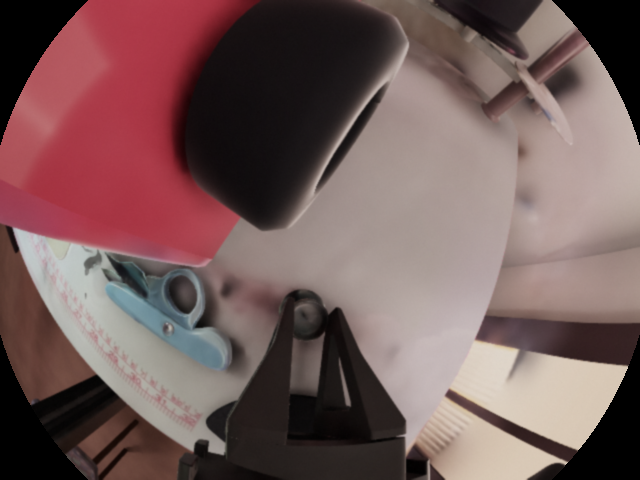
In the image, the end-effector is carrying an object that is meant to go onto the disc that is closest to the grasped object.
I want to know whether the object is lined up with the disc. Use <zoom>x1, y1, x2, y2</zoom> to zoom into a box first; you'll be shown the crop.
<zoom>240, 260, 340, 360</zoom>
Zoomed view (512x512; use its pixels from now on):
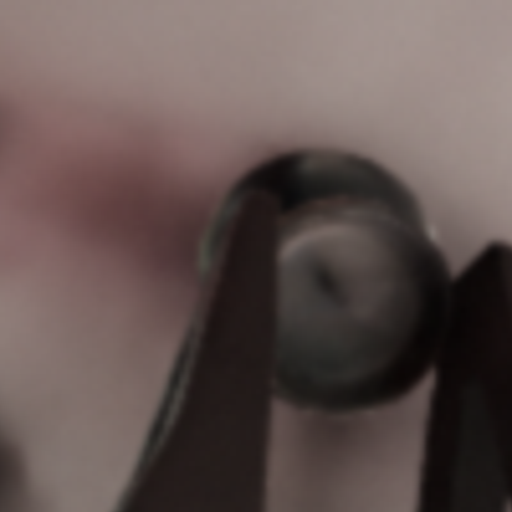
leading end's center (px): (341,305)
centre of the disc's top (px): (320,270)
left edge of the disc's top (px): (200,269)
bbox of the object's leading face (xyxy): [230, 197, 449, 408]
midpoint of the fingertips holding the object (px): (370,238)
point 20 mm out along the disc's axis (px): (337,297)
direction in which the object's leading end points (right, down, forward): [-0.25, 0.09, 0.96]
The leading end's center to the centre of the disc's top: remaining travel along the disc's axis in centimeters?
Can't tell exactly when looking along the axis: roughly 0.10 to 1.70 cm. A look from the side would settle it.
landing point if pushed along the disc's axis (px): (338,300)
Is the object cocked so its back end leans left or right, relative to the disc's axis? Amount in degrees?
Unclear from this view: probably between 22° left and 10° right. I'd look again from closer, or from another side.
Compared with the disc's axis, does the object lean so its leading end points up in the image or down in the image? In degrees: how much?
Hard to tell from this view: probably between 16° up and 17° down. I'd look again from closer, or from another side.
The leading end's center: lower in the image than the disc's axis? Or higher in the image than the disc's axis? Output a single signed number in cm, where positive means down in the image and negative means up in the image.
0.39
